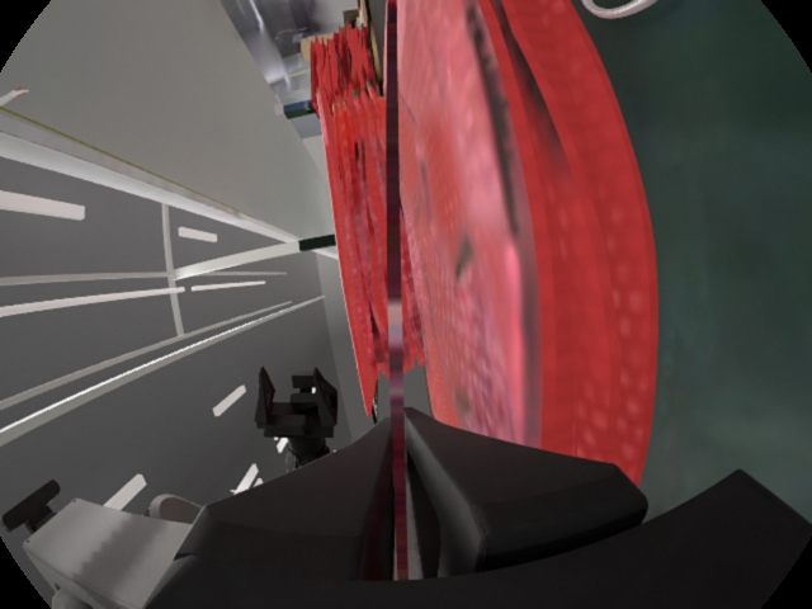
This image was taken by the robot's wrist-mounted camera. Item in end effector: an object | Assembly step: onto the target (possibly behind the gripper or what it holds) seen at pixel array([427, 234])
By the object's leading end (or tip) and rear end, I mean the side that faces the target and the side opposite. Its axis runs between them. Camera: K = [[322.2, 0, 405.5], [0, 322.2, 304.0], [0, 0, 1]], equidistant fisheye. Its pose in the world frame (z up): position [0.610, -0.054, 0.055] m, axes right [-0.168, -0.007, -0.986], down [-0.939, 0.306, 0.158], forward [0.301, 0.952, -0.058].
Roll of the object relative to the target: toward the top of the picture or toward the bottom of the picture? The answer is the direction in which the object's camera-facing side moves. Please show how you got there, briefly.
Across its leading end, its midline runs from [392, 92] to [401, 516]
Matched to the target, that would run from [393, 77] to [400, 501]
So it's rolled about 7° toward the top of the picture
Answer: up

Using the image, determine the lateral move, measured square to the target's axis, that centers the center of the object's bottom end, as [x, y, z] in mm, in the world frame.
[24.1, -18.6, 0.0]

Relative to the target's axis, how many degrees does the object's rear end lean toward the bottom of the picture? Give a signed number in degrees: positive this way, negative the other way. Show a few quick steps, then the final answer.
Leading end at [395, 301]
10 mm back along its center line: [375, 301]
If it were straight, that would be at [375, 304]
The difference has a component of 2.8 px toward the top of the picture
At about 2.02 px/mm, that's 2.8 / 2.02 = 1.4 mm
Its rear end leans asin(1.4 / 10) = 8° that way, so its leading end points toward the bottom of the picture
Answer: -8

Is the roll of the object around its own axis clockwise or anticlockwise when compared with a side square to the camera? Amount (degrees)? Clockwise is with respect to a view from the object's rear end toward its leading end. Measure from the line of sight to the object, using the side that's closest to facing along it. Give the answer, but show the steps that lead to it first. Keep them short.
Across its leading end, its midline runs from [392, 92] to [401, 516]
Square to the camera, that would run from [393, 88] to [401, 513]
So it's rolled about 2° anticlockwise
Answer: anticlockwise, 2 degrees

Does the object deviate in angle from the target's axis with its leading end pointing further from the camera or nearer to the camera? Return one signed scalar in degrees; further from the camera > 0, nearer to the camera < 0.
-1

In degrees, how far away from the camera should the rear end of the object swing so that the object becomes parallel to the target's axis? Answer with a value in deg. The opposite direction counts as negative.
-1

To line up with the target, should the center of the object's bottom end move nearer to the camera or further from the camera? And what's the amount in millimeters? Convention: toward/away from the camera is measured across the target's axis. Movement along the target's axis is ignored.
Can't tell exactly from this view: somewhere between 16.0 mm nearer and 1.0 mm nearer. I'd look again from closer, or from another side.

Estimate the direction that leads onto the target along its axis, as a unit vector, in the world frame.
[0.00, 0.00, -1.00]

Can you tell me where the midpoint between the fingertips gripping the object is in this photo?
[398, 429]

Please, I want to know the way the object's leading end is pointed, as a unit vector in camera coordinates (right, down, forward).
[1.00, -0.02, 0.05]

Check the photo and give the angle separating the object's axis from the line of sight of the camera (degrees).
89 degrees

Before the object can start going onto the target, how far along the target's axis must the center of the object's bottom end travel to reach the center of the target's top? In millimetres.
19.6 mm

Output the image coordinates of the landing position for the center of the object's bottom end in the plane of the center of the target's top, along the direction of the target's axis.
[434, 294]
